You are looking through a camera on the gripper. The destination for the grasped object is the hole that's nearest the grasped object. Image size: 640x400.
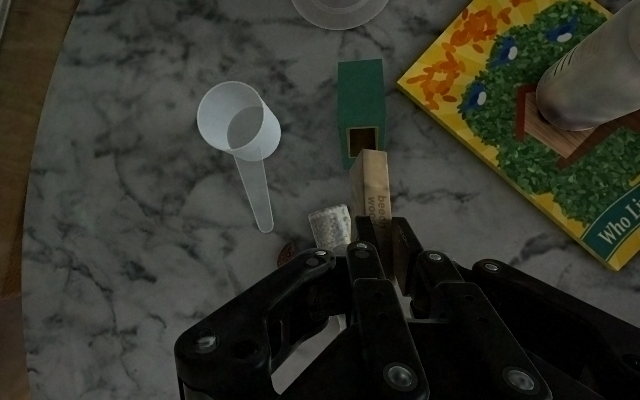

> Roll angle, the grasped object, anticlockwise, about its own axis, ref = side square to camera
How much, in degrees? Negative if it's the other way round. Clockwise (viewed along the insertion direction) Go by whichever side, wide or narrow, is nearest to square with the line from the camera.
-20
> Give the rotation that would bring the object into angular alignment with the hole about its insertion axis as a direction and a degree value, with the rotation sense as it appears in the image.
anticlockwise 19 deg
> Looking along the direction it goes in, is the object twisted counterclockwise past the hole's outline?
No.
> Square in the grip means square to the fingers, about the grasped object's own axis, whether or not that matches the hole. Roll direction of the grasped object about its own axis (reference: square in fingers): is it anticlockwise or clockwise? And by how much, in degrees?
Clockwise, 10°
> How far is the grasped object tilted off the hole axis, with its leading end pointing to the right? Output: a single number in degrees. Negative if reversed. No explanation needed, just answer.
0
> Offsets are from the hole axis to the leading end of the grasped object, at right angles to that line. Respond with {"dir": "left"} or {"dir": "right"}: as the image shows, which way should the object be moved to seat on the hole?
{"dir": "left"}
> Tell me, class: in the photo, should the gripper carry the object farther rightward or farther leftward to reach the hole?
It should carry it farther leftward.
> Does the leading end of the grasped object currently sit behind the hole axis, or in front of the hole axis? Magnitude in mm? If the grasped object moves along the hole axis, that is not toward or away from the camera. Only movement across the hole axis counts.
In front, 4.1 mm
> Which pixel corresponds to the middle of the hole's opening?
(362, 143)
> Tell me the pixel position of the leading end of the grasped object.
(367, 161)
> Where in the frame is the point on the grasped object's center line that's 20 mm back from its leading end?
(368, 191)
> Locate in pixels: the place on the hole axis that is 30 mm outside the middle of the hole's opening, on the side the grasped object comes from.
(363, 184)
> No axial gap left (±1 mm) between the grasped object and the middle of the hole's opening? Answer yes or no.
No
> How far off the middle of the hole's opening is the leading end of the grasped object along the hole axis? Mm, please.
16.3 mm
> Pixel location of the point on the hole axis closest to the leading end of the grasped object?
(363, 165)
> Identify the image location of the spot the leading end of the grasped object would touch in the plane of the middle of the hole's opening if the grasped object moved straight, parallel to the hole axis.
(366, 138)
